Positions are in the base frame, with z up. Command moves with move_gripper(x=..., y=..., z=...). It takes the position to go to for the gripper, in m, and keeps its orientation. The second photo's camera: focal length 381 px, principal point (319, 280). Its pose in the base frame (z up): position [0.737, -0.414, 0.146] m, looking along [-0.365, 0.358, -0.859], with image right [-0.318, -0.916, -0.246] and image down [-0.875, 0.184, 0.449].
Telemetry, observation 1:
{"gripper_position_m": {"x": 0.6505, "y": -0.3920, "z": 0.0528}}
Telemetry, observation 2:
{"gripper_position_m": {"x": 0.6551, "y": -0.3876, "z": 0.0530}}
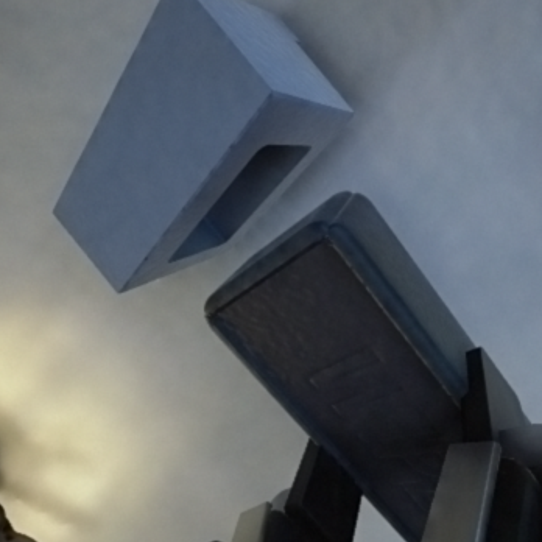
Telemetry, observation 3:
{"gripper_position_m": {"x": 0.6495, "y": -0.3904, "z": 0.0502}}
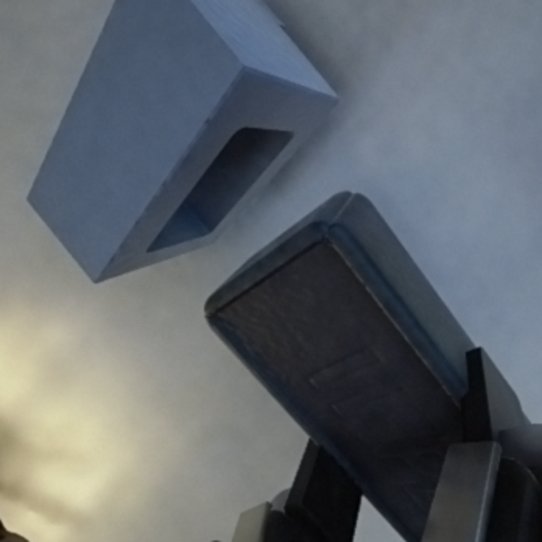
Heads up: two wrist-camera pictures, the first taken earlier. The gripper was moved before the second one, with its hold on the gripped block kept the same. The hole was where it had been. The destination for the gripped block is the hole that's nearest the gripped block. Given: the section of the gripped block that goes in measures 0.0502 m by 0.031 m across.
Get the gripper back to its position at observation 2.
move_gripper(x=0.6551, y=-0.3876, z=0.0530)
